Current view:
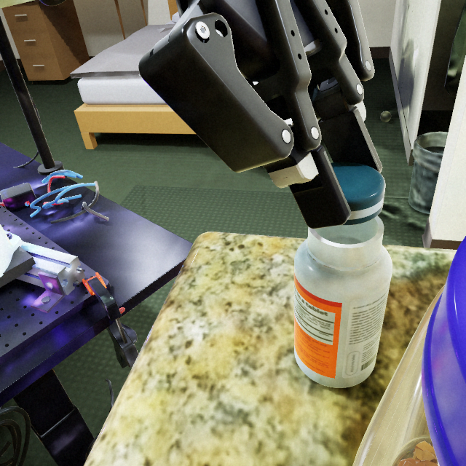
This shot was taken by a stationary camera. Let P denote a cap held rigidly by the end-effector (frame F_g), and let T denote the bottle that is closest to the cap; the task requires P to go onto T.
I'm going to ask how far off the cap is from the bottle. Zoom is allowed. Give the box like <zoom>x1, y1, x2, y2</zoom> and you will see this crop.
<zoom>240, 120, 400, 280</zoom>
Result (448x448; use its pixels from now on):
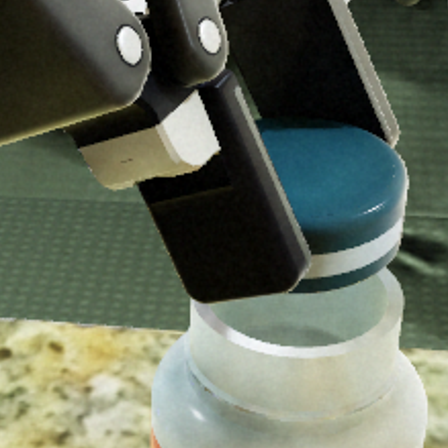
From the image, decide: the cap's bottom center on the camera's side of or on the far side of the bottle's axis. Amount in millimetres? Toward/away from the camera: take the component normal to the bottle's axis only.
far side, 11.3 mm
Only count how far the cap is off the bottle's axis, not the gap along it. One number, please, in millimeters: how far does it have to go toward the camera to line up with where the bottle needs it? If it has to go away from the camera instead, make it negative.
+11.3 mm
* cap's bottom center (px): (287, 232)
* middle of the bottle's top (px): (295, 292)
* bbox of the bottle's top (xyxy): [191, 235, 403, 357]
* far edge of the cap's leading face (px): (292, 177)
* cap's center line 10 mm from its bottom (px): (290, 185)
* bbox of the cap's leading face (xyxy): [179, 177, 400, 295]
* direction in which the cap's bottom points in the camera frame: [0.10, 0.80, 0.60]
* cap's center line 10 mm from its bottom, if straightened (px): (291, 185)
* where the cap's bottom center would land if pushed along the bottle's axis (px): (285, 255)
